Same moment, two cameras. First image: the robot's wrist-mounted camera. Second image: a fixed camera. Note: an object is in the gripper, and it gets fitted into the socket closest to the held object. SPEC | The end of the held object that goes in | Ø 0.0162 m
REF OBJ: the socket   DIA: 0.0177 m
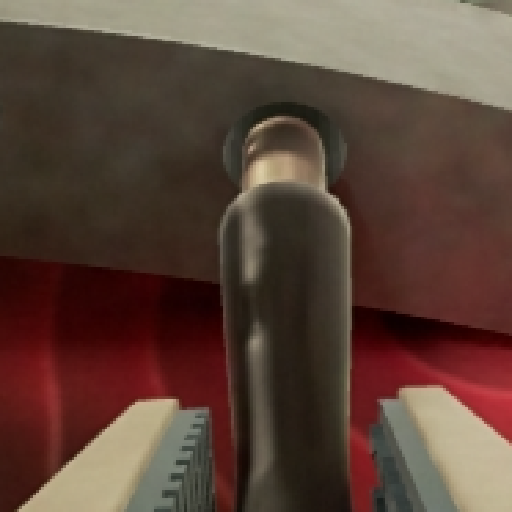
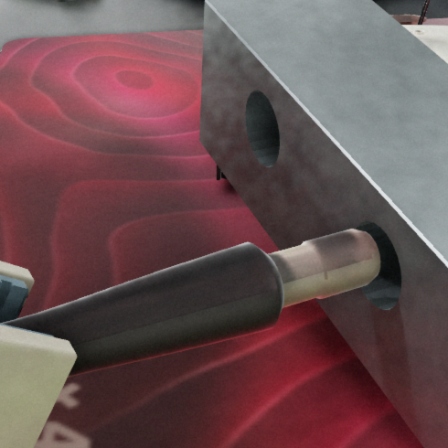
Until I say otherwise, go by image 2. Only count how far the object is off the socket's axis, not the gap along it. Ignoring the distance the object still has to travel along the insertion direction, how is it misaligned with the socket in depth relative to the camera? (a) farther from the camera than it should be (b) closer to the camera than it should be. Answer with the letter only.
b

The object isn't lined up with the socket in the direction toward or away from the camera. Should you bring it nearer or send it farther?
Farther

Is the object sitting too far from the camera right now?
No

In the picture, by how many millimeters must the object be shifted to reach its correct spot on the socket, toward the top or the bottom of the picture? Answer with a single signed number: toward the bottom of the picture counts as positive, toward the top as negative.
+2.5 mm
